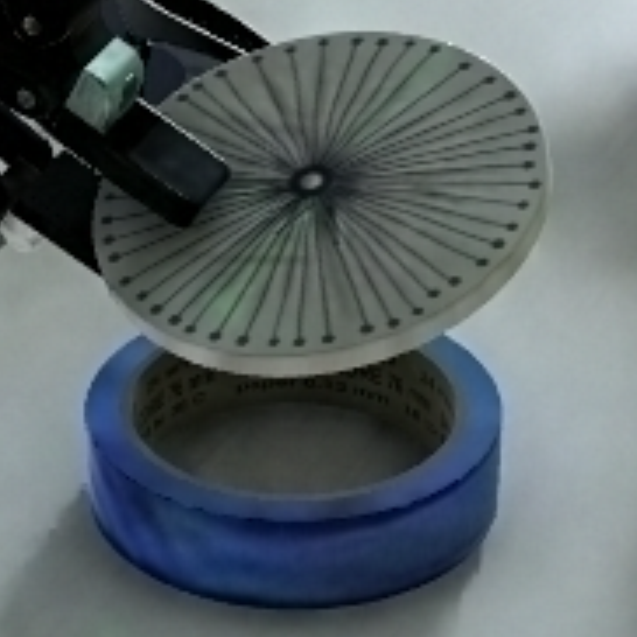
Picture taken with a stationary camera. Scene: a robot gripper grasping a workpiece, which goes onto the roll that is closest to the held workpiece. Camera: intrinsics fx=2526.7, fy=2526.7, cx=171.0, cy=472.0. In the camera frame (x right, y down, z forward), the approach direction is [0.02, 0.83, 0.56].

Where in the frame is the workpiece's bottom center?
(322, 208)
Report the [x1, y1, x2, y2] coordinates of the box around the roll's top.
[85, 297, 502, 520]
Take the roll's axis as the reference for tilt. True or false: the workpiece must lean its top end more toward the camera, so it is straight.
False
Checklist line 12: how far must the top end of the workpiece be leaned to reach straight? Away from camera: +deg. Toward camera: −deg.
16°
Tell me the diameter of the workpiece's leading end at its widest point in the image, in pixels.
459 px
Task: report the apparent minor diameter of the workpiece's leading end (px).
312 px
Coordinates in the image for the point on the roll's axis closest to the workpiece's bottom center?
(293, 230)
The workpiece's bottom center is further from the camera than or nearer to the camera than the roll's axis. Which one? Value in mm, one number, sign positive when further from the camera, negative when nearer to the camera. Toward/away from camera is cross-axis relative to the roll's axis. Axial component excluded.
10.0
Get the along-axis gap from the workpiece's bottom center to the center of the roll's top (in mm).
45.2 mm
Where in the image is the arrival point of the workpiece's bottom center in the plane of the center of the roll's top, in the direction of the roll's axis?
(320, 379)
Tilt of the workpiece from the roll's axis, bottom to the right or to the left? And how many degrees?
right, 11°
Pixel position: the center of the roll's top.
(293, 402)
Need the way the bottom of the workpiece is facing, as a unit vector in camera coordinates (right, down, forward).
[0.23, 0.63, 0.74]
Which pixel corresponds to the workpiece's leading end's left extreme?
(101, 240)
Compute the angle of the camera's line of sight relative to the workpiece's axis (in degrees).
47°
